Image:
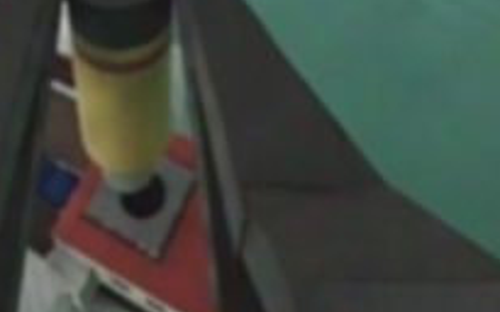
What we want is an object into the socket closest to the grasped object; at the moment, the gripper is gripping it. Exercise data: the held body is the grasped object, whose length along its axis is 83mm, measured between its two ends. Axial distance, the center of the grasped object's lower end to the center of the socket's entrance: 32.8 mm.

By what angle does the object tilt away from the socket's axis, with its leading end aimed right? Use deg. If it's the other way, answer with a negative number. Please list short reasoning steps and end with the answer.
Leading end at (128, 170)
50 mm back along its center line: (122, 61)
If it were straight, that would be at (96, 71)
The difference has a component of 28.6 px right
At about 4.57 px/mm, that's 28.6 / 4.57 = 6.3 mm
Its rear end leans asin(6.3 / 50) = 7° that way, so its leading end points left
Answer: -7
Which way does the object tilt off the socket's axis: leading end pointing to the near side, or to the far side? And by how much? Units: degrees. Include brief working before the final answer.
Leading end at (128, 170)
50 mm back along its center line: (122, 61)
If it were straight, that would be at (96, 71)
The difference has a component of 2.0 px to the far side
At about 4.03 px/mm, that's 2.0 / 4.03 = 0.5 mm
Its rear end leans asin(0.5 / 50) = 1° that way, so its leading end points to the near side
Answer: 1 degree to the near side
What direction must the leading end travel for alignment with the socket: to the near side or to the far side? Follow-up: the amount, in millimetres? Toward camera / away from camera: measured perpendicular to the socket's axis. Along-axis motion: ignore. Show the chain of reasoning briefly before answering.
Leading end at (128, 170), socket at (142, 193)
Gap along the axis ≈ 32.8 mm
Pushed straight in, it lands at (144, 218)
Its miss has a component of 23.5 px to the near side
Scale that way ≈ 3.47 px/mm
Offset = 23.5 / 3.47 = 6.8 mm
Answer: 6.8 mm to the far side
